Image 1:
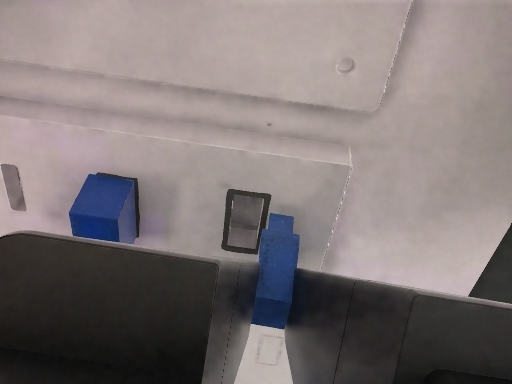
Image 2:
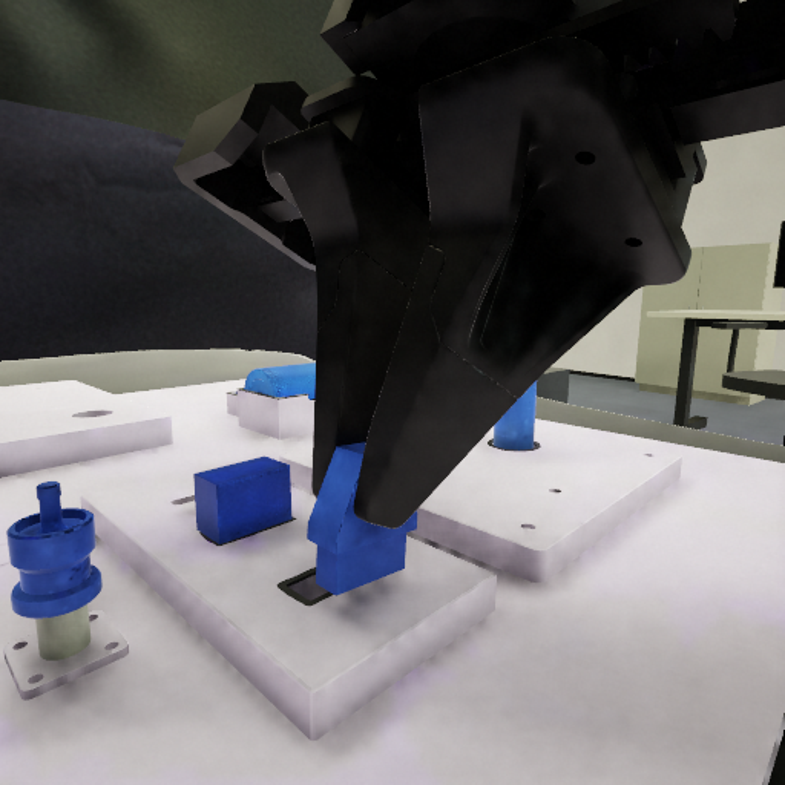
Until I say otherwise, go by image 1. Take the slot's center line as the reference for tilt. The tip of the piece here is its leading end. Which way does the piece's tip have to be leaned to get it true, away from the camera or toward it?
Toward
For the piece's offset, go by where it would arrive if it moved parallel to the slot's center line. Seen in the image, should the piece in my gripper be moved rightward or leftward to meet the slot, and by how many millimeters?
Leftward, 9.2 mm
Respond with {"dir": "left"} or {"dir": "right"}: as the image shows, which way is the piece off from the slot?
{"dir": "right"}
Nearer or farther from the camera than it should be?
farther
